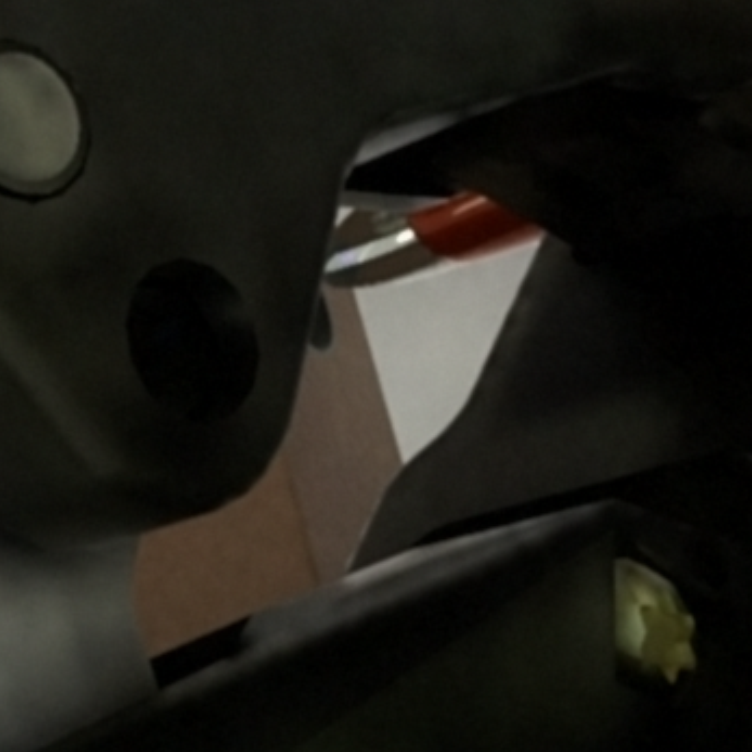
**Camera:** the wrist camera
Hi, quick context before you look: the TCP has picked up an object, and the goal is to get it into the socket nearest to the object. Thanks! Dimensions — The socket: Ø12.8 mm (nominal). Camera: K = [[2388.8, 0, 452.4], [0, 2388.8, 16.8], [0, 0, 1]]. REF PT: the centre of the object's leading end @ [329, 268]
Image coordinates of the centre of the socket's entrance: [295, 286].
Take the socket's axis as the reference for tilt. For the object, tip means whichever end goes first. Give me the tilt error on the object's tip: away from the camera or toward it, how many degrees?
Away from the camera, 25.8°
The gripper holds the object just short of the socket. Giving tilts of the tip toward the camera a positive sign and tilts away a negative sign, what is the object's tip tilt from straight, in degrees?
-25.8°
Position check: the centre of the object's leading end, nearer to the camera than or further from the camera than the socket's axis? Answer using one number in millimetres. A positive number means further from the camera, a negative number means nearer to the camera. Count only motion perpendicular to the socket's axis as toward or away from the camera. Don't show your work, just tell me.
-1
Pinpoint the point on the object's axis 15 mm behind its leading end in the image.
[442, 210]
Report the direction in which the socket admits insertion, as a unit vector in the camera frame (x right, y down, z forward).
[-0.87, 0.45, 0.21]
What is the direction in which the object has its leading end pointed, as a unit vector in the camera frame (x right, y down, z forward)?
[-0.68, 0.40, 0.61]
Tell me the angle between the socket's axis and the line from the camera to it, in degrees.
71.5°
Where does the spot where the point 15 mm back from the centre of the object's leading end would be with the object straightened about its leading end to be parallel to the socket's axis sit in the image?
[474, 195]
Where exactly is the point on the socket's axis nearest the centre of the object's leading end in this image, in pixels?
[331, 268]
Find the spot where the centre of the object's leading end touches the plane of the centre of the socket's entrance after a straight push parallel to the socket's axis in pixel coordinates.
[293, 286]
